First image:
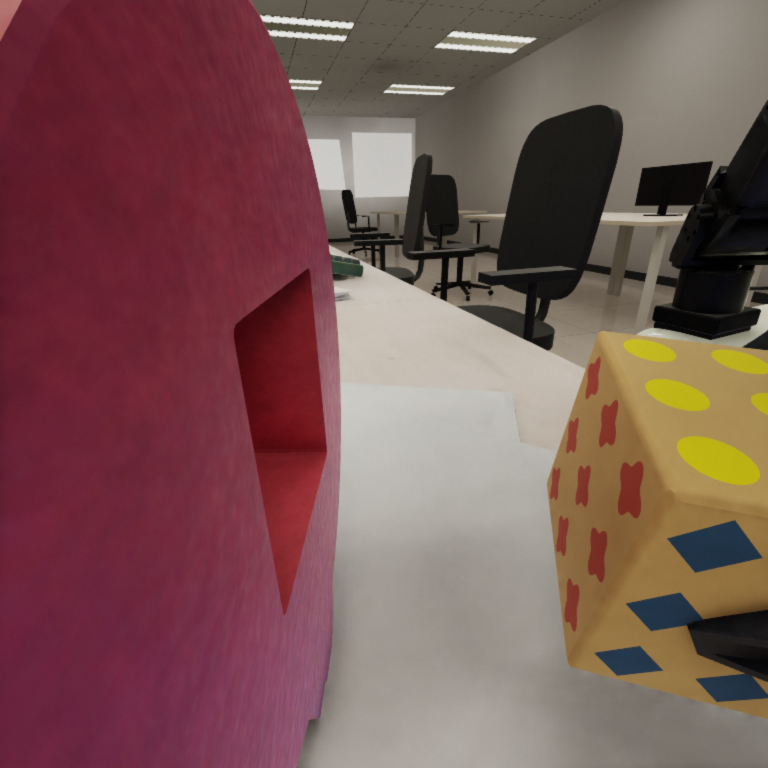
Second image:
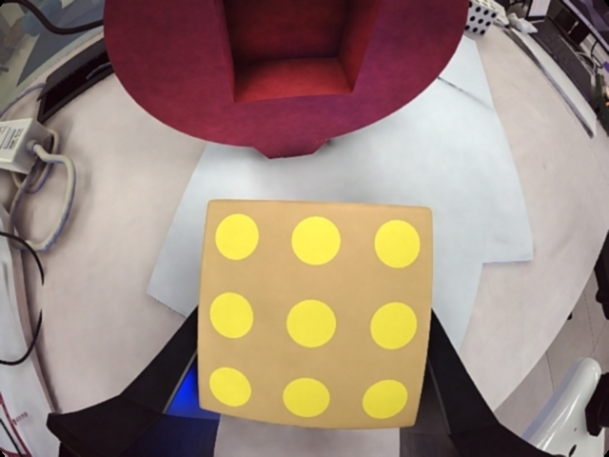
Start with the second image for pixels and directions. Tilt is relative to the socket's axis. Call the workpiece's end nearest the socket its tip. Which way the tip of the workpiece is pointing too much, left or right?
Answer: It points too much to the right.
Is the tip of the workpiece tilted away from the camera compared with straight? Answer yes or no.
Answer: no
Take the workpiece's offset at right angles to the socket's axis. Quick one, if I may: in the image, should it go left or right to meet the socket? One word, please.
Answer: right
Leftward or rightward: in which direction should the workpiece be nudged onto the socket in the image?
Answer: Rightward
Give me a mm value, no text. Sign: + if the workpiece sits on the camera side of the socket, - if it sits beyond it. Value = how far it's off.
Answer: -18.7
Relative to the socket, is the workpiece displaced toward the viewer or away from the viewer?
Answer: Away from the viewer
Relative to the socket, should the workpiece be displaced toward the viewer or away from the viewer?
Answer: Toward the viewer
